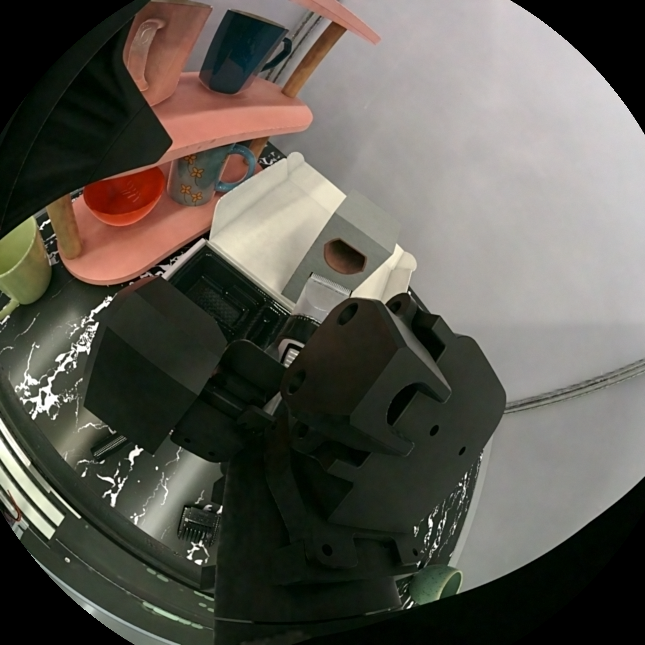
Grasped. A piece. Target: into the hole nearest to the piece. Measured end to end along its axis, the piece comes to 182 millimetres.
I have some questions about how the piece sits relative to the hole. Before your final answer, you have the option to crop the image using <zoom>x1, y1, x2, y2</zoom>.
<zoom>160, 100, 430, 370</zoom>
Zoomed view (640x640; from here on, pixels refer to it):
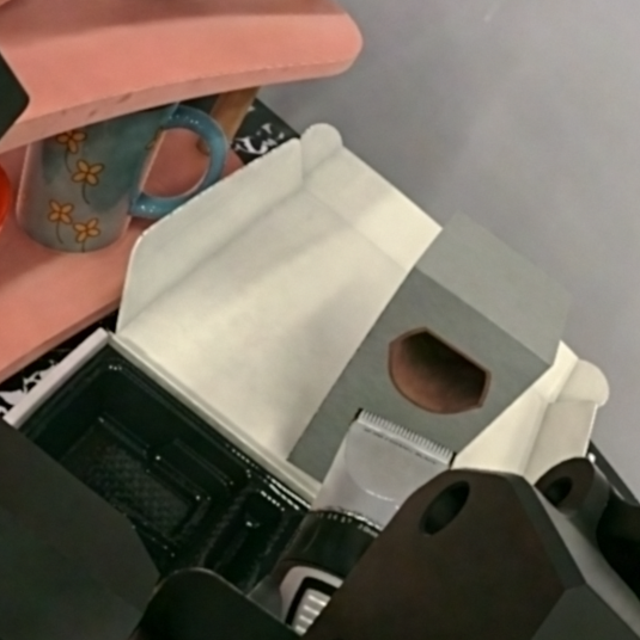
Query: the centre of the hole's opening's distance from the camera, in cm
25.7 cm
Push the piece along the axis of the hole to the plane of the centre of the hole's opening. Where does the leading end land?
[433, 382]
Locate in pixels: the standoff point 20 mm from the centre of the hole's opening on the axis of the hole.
[421, 402]
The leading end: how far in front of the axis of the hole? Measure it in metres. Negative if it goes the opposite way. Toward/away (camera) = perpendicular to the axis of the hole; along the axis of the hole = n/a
-0.0046
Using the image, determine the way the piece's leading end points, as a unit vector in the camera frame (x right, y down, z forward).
[0.36, -0.77, 0.53]
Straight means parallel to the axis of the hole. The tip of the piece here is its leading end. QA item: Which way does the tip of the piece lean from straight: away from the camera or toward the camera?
The tip leans 3° toward the camera.
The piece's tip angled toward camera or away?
toward
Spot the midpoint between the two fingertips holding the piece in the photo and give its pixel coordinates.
[304, 622]
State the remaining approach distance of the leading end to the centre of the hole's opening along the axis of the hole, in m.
0.0319 m
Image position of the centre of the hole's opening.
[436, 374]
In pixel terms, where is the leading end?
[408, 429]
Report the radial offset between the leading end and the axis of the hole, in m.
0.0046
